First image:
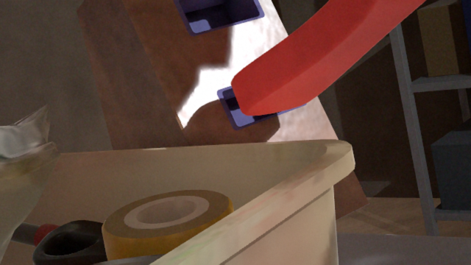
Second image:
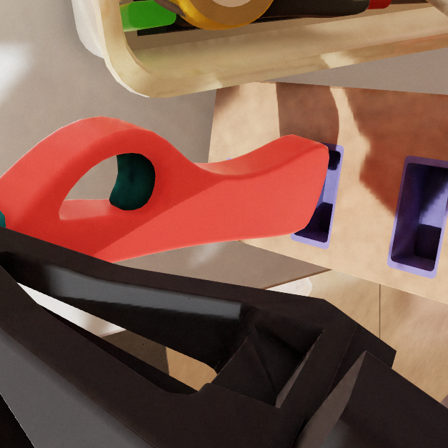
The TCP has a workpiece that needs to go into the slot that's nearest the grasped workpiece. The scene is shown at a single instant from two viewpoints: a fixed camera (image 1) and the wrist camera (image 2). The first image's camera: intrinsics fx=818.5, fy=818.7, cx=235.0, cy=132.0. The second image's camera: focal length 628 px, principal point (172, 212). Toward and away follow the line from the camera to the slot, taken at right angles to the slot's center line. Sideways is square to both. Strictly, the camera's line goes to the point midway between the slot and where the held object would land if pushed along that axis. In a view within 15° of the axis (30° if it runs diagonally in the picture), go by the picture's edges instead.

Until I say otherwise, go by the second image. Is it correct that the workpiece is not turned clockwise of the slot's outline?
No
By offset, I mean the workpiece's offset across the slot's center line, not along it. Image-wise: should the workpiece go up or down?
Down
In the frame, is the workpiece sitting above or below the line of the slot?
Above
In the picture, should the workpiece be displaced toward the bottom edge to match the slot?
Yes
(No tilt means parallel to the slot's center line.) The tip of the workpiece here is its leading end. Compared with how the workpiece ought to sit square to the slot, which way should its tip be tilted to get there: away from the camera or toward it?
Toward it
